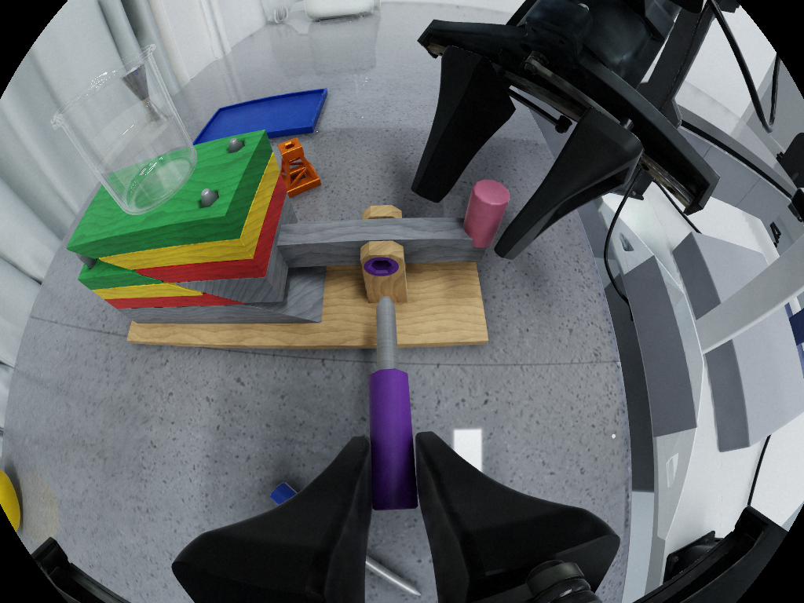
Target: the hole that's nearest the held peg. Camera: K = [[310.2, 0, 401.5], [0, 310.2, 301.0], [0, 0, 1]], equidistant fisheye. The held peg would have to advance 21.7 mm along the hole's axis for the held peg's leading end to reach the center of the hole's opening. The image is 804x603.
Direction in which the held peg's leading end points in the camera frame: [-0.06, -0.79, 0.61]
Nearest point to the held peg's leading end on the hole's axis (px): (381, 306)
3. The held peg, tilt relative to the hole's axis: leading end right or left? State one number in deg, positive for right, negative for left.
-1
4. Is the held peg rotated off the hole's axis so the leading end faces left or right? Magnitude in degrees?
Left, 1°
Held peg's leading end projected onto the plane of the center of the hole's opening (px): (385, 257)
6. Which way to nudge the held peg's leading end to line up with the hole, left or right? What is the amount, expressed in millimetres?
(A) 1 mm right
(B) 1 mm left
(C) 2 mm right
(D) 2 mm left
D
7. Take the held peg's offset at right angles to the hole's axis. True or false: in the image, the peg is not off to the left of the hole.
True
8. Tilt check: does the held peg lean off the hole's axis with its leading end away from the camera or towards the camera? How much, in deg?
Away, 11°
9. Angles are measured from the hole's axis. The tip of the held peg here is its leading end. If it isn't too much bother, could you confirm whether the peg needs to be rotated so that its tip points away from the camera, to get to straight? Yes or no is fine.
No
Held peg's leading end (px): (385, 298)
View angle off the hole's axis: 57°
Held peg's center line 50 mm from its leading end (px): (390, 412)
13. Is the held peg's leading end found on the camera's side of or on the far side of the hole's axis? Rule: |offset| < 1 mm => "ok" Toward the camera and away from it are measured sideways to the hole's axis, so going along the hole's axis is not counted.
Camera's side
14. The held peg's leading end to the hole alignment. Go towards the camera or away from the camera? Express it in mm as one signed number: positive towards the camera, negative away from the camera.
-8
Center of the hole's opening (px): (381, 266)
